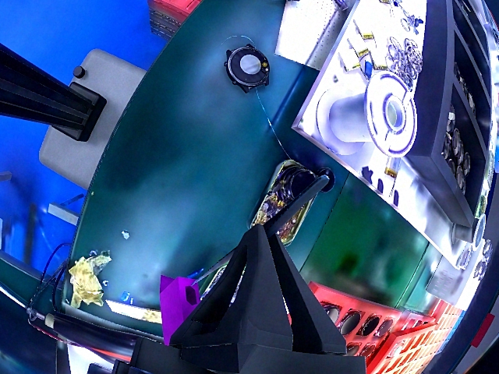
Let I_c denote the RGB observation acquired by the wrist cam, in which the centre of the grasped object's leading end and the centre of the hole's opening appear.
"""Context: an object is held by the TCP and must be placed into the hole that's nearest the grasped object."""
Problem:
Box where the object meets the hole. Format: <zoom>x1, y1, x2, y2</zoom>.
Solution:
<zoom>150, 250, 250, 350</zoom>
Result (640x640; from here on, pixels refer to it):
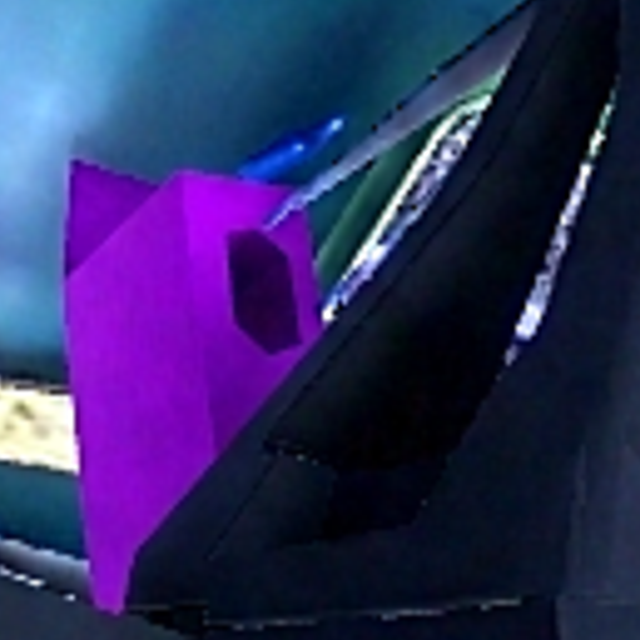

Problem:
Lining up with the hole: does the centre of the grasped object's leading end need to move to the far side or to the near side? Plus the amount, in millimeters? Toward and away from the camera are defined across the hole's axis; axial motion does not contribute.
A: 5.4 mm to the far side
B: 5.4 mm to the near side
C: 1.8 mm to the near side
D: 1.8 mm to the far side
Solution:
C

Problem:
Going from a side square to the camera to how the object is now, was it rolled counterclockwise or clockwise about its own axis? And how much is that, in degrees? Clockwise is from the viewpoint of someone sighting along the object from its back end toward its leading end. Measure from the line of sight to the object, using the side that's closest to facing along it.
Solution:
clockwise, 10.2 degrees

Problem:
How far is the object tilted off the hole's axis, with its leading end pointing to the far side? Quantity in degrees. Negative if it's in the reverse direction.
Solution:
2.1

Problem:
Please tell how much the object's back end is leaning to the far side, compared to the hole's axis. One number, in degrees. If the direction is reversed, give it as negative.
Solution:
-2.1

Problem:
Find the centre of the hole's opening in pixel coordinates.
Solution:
[262, 290]

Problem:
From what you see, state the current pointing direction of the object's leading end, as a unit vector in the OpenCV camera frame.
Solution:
[-0.60, 0.66, 0.45]

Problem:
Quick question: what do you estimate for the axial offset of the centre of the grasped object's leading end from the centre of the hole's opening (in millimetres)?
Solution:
5.6 mm

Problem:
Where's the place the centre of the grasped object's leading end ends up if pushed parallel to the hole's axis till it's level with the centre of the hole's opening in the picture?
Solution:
[270, 283]

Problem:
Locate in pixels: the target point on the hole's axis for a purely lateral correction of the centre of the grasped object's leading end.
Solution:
[282, 275]
